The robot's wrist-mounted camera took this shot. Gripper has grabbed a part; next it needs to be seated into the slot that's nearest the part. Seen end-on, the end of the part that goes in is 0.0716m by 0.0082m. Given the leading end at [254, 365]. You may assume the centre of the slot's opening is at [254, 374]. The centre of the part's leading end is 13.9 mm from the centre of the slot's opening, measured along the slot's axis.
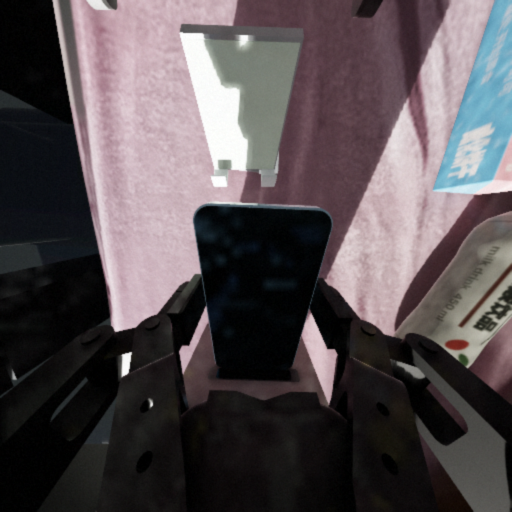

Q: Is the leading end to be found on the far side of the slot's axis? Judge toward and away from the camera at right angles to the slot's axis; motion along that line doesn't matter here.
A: no
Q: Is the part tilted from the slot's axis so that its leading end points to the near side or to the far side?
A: far side
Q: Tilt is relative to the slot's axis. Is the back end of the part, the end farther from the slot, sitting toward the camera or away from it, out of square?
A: Toward the camera
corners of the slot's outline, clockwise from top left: [218, 367], [289, 370], [292, 380], [215, 378]
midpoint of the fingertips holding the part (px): [258, 285]
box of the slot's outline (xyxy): [215, 367, 292, 380]
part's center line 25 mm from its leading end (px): [255, 349]
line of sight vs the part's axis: 26°
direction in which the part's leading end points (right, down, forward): [-0.04, 0.89, 0.46]
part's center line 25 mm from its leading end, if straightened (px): [255, 343]
